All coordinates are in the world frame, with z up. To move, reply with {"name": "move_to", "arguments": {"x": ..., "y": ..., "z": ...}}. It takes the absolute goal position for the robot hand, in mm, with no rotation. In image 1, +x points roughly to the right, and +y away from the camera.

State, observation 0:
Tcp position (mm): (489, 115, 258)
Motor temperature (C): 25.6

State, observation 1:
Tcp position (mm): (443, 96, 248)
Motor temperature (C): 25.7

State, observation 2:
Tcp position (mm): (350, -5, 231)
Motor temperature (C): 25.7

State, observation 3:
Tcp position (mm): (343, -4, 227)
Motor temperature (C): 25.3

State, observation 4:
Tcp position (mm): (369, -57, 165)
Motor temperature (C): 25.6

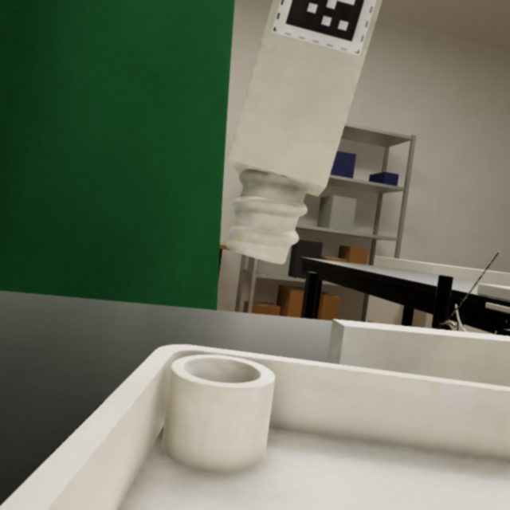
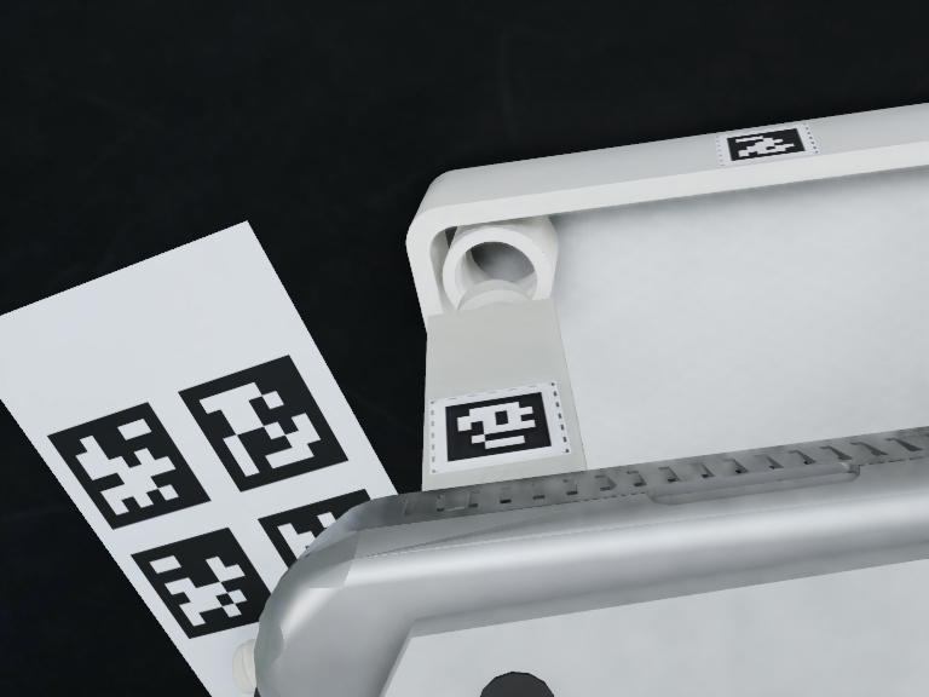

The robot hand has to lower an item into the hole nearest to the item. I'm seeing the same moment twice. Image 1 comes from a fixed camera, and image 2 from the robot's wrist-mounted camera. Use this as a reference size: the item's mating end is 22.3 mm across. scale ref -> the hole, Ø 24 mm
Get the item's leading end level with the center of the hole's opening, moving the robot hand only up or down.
{"name": "move_to", "arguments": {"x": 369, "y": -57, "z": 129}}
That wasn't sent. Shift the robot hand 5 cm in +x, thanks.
{"name": "move_to", "arguments": {"x": 419, "y": -57, "z": 165}}
